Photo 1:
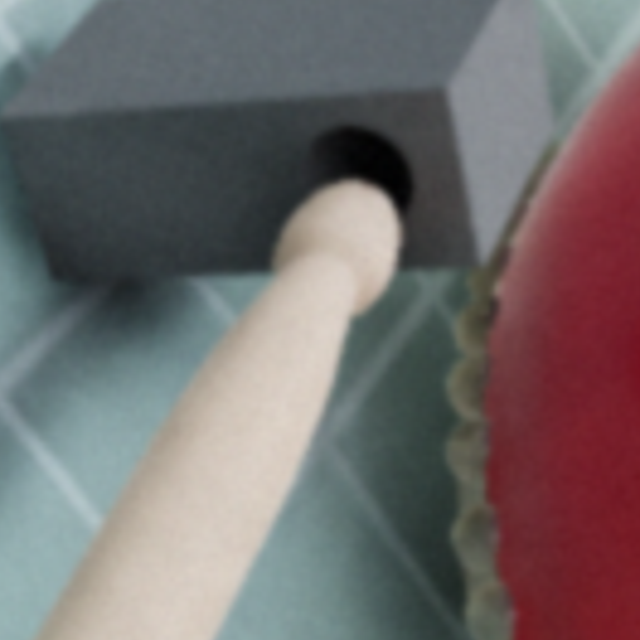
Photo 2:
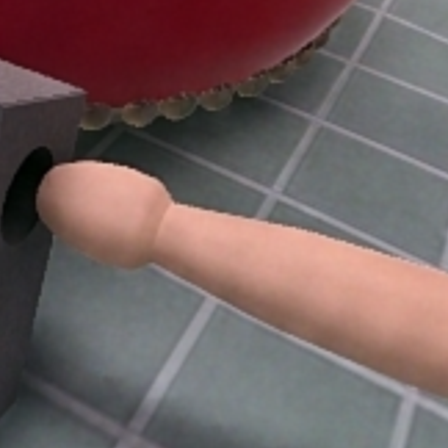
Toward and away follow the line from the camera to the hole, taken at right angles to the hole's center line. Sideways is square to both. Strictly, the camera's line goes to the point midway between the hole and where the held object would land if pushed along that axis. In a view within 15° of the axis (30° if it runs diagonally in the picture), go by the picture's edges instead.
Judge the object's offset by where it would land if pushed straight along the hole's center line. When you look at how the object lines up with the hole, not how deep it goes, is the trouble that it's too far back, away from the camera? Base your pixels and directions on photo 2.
Yes
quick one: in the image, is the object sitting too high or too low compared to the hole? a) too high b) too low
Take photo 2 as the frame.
a
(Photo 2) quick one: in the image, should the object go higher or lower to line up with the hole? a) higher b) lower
b
